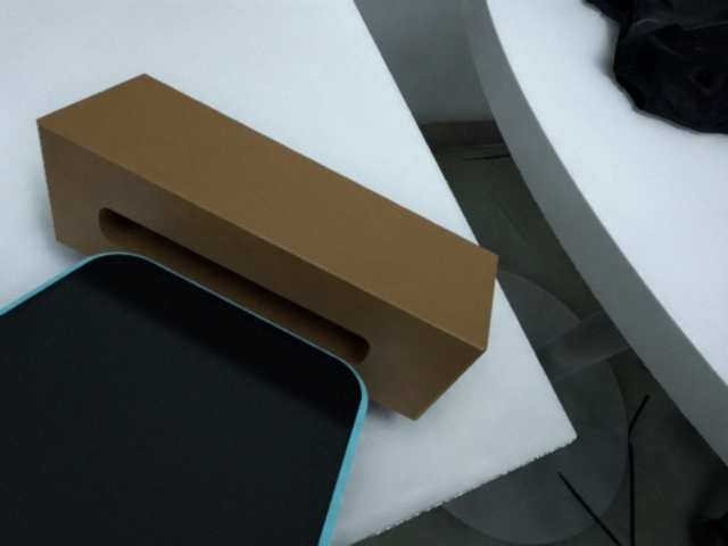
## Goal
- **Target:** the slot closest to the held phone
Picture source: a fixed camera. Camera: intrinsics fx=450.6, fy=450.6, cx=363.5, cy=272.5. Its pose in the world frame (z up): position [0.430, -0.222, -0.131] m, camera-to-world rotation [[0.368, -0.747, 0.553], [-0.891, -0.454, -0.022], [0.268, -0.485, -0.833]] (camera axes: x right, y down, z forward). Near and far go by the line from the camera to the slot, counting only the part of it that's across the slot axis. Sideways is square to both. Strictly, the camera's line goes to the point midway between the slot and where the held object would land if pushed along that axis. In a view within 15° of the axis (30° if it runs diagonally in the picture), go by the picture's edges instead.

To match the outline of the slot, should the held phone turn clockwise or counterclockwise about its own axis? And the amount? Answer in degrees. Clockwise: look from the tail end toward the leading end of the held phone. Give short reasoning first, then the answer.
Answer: Across its leading end, its midline runs from (133, 260) to (350, 372)
Matched to the slot, that would run from (132, 263) to (352, 370)
So it's rolled about 2° clockwise
Answer: 2° counterclockwise
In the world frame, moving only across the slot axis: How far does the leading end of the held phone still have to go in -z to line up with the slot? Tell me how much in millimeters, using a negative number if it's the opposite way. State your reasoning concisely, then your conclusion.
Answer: Move right ≈ -6.0 mm, along [-0.06, -0.97, -0.23]
Move away from the camera ≈ -3.4 mm, along [-0.24, 0.23, -0.94]
z: -6.0 × -0.23 + -3.4 × -0.94 = 4.6 mm
Answer: -4.6
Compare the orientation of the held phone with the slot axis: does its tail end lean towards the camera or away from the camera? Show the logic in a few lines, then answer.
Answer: If it were straight, the held phone would be seen about 55° from end-on
It's seen about 43° from end-on
Its tail end leans 55 - 43 = 12° towards the camera, so its leading end points away from the camera
Answer: towards
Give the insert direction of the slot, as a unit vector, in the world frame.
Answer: [0.97, 0.00, -0.25]
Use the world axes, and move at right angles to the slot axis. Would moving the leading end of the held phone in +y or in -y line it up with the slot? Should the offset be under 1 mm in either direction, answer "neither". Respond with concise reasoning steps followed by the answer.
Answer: Move right ≈ -6.0 mm, along [-0.06, -0.97, -0.23]
Move away from the camera ≈ -3.4 mm, along [-0.24, 0.23, -0.94]
y: -6.0 × -0.97 + -3.4 × 0.23 = 5.0 mm
Answer: +y
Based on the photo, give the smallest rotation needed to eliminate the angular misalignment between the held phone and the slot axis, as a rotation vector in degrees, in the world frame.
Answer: [0, -12, -1]
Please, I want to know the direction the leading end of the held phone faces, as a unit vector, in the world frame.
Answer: [0.90, 0.02, -0.43]
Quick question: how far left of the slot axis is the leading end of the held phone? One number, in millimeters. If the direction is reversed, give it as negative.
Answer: -6.0
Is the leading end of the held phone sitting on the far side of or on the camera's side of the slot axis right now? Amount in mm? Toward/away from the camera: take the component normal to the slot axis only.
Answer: 3.4 mm to the far side
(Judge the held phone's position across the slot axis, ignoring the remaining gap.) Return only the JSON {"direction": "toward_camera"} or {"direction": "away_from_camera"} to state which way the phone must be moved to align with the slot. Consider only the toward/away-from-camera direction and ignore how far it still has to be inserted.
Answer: {"direction": "toward_camera"}
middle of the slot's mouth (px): (234, 288)
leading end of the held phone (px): (243, 317)
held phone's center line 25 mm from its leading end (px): (189, 387)
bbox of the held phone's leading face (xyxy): [131, 251, 353, 379]
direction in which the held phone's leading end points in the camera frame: [0.20, -0.47, 0.86]
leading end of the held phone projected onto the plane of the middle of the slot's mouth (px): (249, 309)
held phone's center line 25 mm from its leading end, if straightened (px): (183, 400)
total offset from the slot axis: 6.9 mm
